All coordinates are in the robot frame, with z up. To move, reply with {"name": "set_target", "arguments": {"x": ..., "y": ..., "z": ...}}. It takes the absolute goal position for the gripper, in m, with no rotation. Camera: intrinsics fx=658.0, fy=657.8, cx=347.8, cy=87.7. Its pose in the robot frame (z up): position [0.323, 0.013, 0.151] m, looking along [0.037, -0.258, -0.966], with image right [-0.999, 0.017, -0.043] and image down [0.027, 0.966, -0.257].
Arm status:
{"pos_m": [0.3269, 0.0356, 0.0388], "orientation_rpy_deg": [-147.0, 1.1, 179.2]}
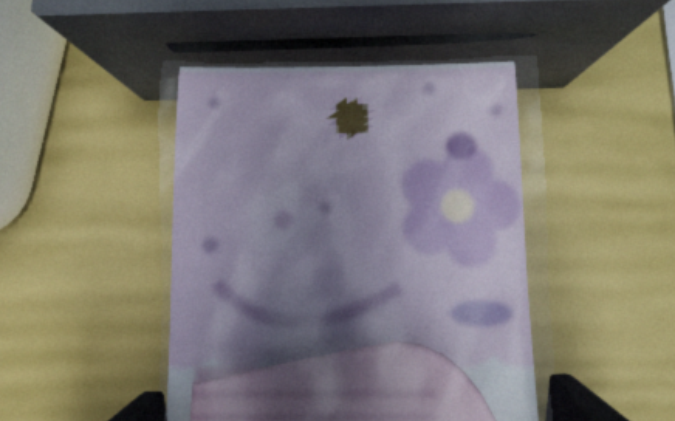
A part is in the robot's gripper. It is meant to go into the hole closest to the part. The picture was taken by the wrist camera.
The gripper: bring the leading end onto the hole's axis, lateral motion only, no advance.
{"name": "set_target", "arguments": {"x": 0.3265, "y": 0.0356, "z": 0.0362}}
